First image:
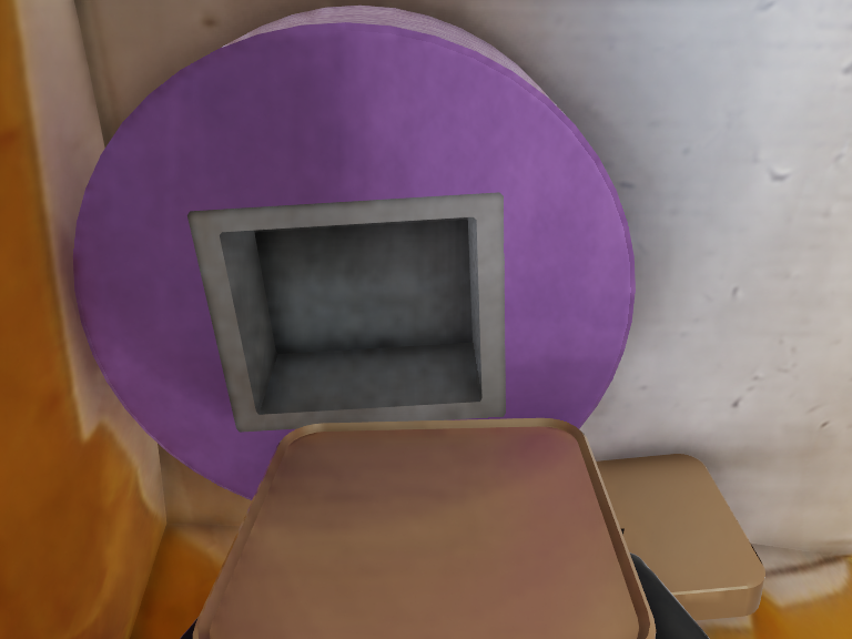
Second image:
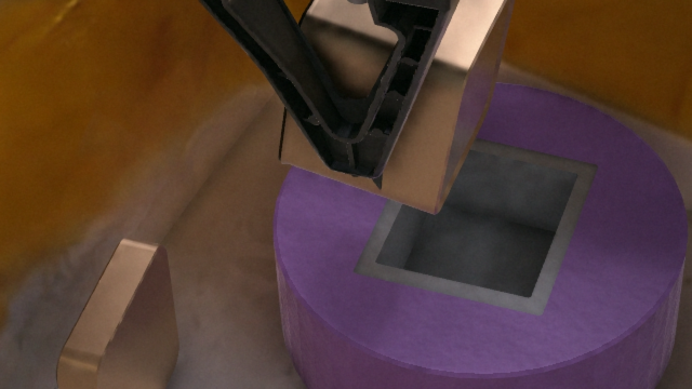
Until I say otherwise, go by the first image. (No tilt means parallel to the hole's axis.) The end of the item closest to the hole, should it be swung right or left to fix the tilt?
It should be swung left.
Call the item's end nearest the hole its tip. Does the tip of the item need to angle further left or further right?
Further left
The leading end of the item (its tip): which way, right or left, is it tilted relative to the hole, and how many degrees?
Right, 4°
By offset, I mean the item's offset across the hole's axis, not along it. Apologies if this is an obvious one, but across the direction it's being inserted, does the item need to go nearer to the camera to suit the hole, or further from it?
nearer
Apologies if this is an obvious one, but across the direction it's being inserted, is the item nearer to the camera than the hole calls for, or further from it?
further
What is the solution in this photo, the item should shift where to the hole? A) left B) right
A
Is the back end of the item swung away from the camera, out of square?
No
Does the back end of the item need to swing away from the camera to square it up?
Yes
